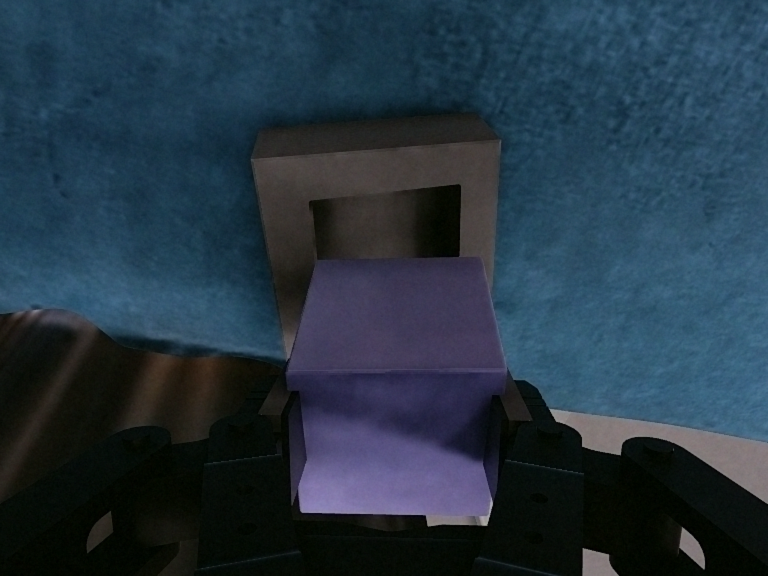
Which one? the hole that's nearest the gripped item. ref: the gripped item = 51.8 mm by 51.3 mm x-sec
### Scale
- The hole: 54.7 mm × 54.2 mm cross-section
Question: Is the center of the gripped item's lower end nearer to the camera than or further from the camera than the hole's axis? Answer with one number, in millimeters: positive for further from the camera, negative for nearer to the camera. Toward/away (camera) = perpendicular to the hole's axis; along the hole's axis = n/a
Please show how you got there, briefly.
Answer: Leading end at (396, 325), hole at (386, 260)
Gap along the axis ≈ 33.0 mm
Pushed straight in, it lands at (386, 274)
Its miss has a component of 13.7 px further from the camera
Scale that way ≈ 2.34 px/mm
Offset = 13.7 / 2.34 = 5.9 mm
Answer: 5.9

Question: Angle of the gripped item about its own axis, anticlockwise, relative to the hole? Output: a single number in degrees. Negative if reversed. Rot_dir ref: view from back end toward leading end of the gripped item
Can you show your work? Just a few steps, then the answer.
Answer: Across its leading end, its midline runs from (318, 324) to (476, 326)
Matched to the hole, that would run from (318, 326) to (476, 323)
So it's rolled about 2° clockwise
Answer: -2

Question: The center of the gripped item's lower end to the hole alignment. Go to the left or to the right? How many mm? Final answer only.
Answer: Right, 1.3 mm

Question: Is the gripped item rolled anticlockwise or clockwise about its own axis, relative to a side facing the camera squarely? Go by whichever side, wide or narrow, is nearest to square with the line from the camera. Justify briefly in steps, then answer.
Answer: Across its leading end, its midline runs from (318, 324) to (476, 326)
Square to the camera, that would run from (318, 322) to (476, 327)
So it's rolled about 2° anticlockwise
Answer: Anticlockwise

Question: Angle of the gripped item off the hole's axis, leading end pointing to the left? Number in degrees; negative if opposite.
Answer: -8

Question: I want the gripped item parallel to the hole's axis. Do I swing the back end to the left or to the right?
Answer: Right

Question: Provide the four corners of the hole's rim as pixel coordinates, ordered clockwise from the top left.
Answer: (304, 197), (461, 184), (458, 314), (321, 328)

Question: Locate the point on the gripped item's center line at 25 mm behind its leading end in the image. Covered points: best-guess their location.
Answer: (395, 376)

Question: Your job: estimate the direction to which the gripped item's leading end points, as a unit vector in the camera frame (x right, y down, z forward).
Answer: [0.04, -0.53, 0.84]

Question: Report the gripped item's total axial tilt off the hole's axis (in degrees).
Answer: 8°
